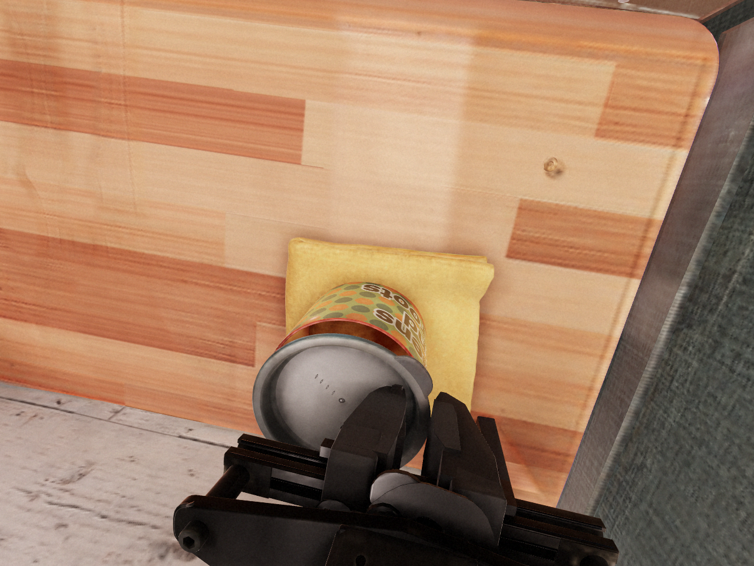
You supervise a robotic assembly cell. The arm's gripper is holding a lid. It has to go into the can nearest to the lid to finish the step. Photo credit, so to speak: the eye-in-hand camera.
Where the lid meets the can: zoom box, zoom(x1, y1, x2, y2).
zoom(200, 210, 510, 520)
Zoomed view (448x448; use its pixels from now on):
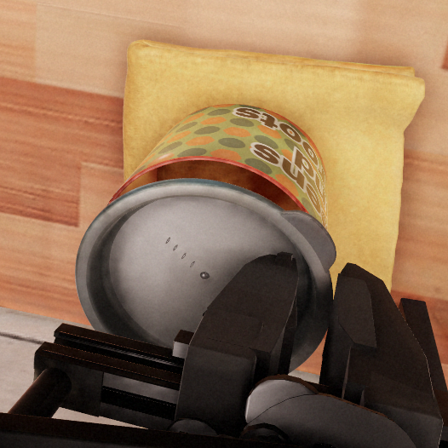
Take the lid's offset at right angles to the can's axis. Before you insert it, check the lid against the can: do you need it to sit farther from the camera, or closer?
Closer
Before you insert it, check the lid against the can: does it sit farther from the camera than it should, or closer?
Farther
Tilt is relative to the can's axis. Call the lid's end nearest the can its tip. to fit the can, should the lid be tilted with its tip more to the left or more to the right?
right
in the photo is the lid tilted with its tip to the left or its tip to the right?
left
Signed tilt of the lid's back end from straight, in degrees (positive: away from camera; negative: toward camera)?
+5°
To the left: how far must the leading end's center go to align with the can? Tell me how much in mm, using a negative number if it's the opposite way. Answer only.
1
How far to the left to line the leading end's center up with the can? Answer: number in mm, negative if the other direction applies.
1
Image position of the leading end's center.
[206, 278]
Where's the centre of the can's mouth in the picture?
[208, 266]
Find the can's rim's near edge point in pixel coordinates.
[244, 168]
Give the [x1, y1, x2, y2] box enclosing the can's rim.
[98, 161, 322, 360]
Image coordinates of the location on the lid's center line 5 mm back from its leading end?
[202, 291]
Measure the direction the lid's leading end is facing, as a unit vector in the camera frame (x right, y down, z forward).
[0.11, -0.37, 0.92]
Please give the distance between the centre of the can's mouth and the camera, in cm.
14.8 cm
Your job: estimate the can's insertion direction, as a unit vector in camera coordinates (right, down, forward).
[0.13, -0.28, 0.95]
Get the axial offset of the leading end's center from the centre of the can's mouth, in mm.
3 mm
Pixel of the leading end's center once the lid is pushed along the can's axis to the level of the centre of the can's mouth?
[208, 271]
